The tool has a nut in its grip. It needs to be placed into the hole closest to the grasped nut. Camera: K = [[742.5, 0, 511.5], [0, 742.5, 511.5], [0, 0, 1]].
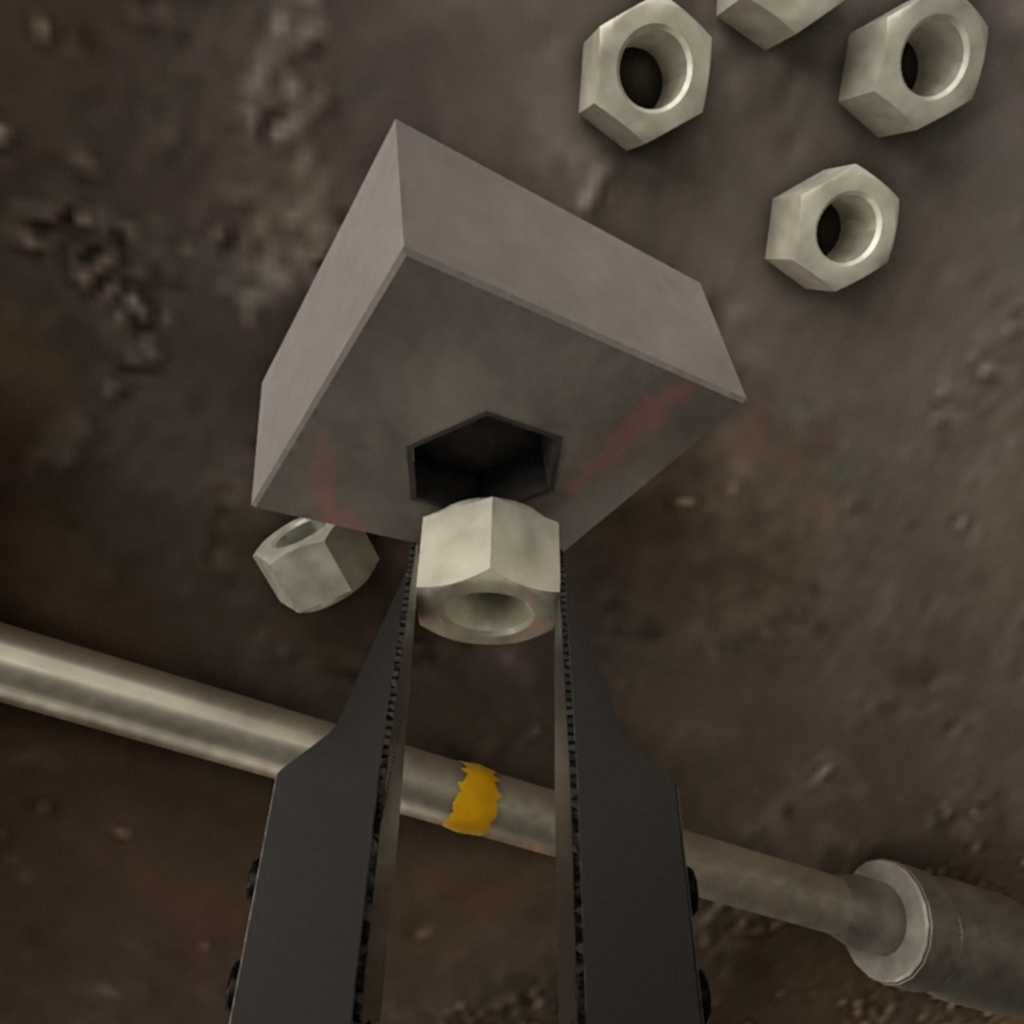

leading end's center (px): [490, 532]
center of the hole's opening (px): [484, 469]
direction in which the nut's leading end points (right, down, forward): [0.01, -0.82, 0.58]
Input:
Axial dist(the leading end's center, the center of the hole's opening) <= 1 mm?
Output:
no
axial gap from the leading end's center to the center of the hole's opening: 5.5 mm
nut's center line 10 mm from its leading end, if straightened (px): [497, 591]
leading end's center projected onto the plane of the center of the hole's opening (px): [486, 503]
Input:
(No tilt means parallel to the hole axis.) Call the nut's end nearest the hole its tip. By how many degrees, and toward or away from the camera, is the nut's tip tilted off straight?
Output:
2 degrees, away from the camera.
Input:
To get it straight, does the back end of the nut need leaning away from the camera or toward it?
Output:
Away from the camera
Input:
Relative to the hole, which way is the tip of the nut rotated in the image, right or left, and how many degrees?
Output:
Right, 8 degrees
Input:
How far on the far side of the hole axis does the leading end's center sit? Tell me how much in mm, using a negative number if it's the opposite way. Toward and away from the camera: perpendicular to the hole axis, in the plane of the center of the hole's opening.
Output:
+8.7
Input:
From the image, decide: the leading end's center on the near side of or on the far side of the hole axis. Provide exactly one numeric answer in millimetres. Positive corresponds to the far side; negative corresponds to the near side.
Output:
+8.7
